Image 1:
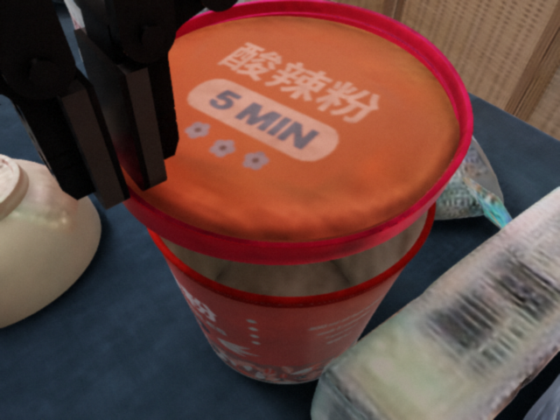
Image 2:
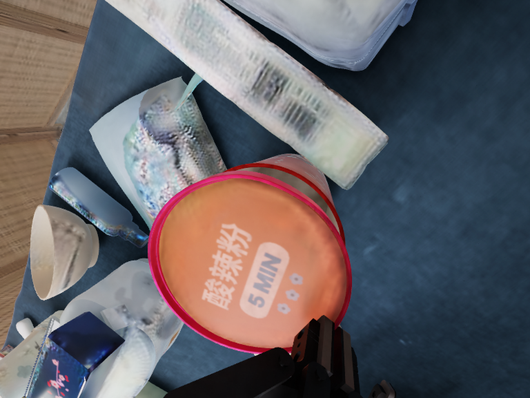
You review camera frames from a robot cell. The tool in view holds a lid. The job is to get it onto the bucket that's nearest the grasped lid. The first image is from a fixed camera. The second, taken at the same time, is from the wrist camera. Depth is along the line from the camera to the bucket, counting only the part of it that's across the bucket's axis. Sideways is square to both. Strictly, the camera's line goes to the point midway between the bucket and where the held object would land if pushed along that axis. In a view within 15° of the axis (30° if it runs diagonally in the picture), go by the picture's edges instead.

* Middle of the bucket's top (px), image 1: [288, 175]
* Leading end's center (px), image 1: [281, 122]
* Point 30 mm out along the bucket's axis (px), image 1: [291, 111]
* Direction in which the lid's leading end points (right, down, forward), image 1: [-0.03, 0.63, 0.77]
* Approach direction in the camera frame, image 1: [-0.01, 0.65, 0.76]
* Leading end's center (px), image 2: [249, 264]
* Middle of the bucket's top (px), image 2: [263, 243]
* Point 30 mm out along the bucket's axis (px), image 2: [250, 266]
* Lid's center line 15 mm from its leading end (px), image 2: [242, 278]
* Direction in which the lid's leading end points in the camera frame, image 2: [0.23, -0.30, 0.93]
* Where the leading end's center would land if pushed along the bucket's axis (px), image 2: [259, 247]
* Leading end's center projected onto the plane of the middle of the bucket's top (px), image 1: [281, 168]

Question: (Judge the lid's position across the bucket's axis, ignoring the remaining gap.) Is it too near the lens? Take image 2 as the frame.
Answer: No

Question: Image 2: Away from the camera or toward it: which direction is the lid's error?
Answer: Away from the camera.

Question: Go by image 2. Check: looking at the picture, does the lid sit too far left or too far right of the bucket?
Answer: Too far left

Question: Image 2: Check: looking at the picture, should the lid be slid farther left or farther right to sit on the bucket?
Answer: Farther right

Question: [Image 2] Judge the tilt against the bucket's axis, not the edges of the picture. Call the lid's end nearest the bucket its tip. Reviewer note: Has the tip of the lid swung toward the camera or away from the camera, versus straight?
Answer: The tip has swung 2° away from the camera.

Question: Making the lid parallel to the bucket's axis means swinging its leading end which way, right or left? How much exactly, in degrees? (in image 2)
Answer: 0°

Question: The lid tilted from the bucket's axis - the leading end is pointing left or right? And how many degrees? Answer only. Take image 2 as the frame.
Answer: 0°
